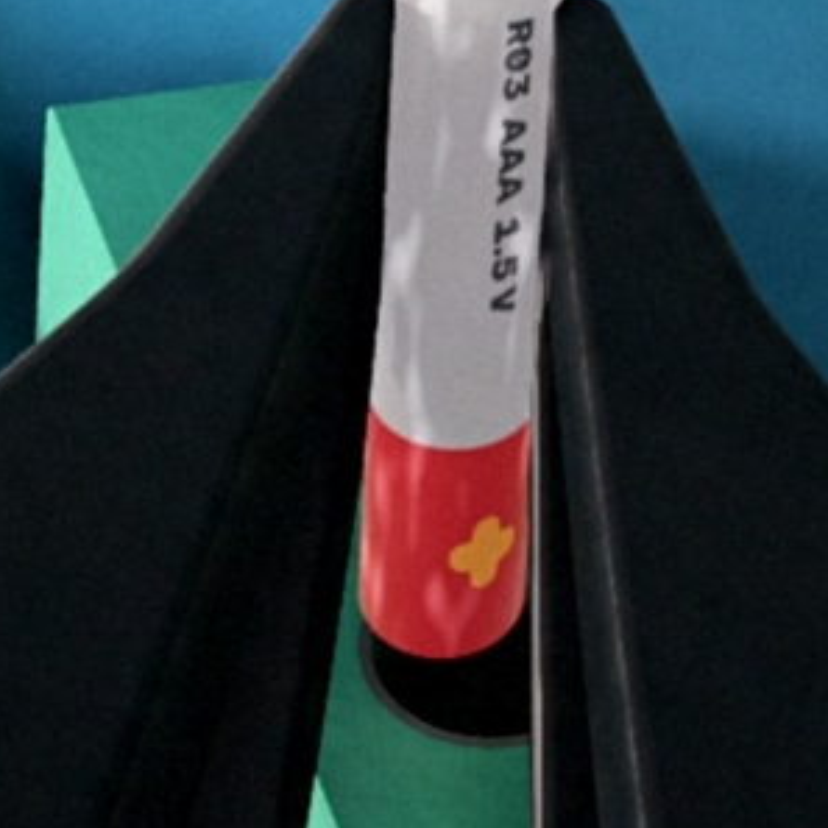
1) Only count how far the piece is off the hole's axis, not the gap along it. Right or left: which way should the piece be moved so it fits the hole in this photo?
right
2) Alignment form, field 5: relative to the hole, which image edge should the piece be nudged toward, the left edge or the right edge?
Right edge
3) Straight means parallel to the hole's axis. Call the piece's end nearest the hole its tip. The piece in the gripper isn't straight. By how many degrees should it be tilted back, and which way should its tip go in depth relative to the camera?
5°, tip toward the camera
